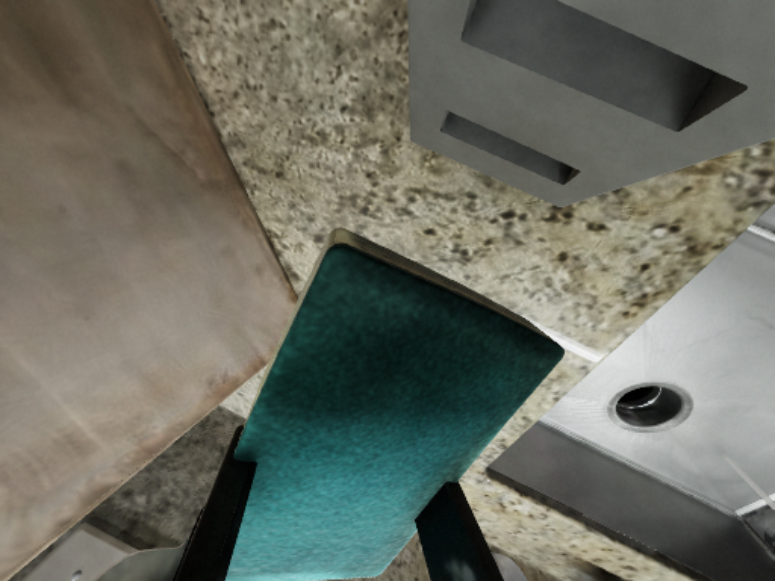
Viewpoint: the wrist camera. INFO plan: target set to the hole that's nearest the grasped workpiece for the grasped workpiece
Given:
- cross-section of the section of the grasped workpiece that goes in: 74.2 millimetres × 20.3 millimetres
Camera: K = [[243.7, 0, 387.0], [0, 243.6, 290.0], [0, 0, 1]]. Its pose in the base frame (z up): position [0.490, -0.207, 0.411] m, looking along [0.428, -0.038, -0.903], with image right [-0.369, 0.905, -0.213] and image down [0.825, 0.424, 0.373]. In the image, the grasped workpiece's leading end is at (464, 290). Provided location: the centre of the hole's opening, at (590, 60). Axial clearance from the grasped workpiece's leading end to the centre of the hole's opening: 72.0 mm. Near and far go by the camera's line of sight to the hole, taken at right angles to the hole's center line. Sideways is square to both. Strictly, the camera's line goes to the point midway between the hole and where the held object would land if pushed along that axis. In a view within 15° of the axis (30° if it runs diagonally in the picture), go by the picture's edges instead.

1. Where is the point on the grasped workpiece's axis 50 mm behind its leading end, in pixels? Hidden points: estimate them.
(378, 424)
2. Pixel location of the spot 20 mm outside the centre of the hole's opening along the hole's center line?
(552, 132)
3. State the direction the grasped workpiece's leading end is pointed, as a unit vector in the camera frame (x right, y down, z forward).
[0.46, -0.84, -0.28]
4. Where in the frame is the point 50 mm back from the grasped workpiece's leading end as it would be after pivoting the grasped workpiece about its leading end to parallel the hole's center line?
(385, 442)
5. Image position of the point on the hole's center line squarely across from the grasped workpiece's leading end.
(469, 290)
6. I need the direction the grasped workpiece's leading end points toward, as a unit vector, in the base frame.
[-0.98, 0.07, -0.16]
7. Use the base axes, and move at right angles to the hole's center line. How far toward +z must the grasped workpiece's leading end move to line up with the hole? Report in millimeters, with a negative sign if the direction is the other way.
-17
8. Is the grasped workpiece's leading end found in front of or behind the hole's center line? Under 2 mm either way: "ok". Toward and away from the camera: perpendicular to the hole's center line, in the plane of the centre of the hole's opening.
in front
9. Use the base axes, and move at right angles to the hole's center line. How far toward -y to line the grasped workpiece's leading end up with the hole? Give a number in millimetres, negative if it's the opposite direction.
-6
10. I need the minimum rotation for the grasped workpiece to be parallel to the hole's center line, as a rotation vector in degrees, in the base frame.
[-1, -6, 4]
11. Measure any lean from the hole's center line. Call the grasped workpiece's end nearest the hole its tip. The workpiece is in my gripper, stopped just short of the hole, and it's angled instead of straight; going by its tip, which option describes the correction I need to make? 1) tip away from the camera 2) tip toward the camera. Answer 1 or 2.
1
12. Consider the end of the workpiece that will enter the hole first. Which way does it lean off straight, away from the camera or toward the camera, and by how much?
Toward the camera, 5°
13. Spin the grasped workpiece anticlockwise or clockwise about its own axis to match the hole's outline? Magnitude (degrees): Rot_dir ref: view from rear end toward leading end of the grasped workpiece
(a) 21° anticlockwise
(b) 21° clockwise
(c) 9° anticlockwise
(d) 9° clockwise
a
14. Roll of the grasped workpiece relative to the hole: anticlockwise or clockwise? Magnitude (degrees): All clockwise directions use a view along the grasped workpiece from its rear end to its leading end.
clockwise, 21°
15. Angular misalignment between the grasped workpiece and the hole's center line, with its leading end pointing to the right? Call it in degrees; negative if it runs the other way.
5
